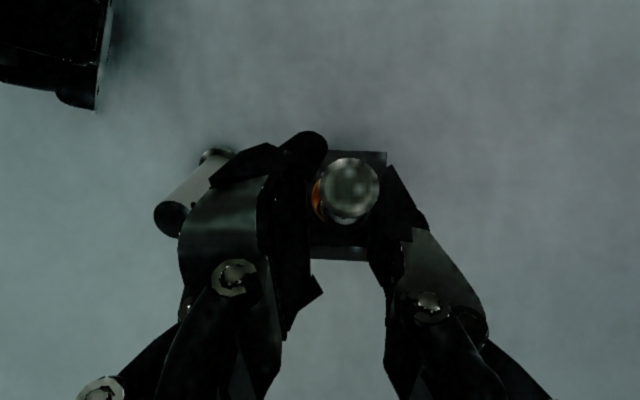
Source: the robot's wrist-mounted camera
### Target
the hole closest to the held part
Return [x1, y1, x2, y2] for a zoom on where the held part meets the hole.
[250, 60, 440, 250]
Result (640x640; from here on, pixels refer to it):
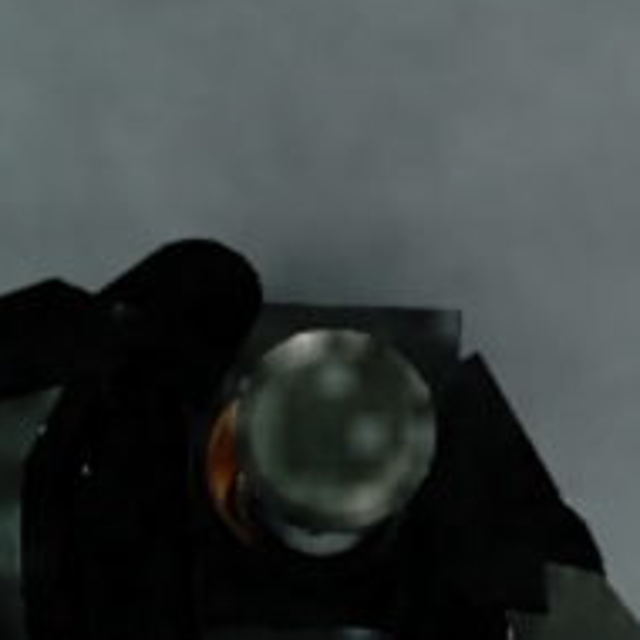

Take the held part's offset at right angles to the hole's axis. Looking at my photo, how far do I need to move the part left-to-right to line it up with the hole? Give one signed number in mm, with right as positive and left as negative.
-1.9 mm

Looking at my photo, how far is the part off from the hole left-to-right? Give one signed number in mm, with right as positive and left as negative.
+1.9 mm

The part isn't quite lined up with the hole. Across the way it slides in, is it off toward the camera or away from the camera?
toward

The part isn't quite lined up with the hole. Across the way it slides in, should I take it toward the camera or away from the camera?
away

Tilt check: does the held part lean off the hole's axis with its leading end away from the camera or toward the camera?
Away

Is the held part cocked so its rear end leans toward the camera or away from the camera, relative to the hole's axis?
Toward

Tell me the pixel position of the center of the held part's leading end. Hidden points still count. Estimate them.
(320, 494)

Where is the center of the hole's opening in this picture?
(305, 463)

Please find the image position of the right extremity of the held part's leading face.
(405, 497)

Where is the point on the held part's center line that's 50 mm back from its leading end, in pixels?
(329, 449)

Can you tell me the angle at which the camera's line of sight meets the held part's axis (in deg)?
4°

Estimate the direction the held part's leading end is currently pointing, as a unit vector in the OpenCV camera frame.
[0.05, 0.09, 1.00]

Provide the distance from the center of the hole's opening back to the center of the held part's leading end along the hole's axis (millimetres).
3.8 mm

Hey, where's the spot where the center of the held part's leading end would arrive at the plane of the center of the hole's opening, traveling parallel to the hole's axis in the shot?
(320, 503)

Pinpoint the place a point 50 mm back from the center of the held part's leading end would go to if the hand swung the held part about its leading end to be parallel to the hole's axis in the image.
(331, 324)

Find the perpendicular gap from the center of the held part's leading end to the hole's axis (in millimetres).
5.1 mm
